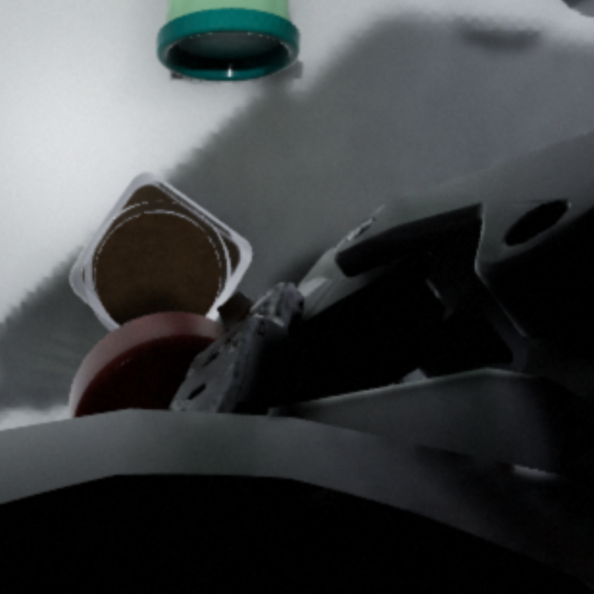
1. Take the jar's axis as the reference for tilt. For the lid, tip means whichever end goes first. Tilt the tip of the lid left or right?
Right

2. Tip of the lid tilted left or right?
Left

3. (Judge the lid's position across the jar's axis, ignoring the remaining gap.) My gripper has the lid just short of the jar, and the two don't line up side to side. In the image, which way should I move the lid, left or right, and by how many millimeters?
Left, 2.8 mm

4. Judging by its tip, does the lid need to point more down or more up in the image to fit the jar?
down

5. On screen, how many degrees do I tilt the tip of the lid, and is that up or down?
10°, down

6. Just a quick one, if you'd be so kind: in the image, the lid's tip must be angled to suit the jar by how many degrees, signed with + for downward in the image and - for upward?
+10°

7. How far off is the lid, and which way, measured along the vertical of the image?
26.0 mm toward the bottom

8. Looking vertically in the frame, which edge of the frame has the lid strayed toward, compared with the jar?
The bottom edge
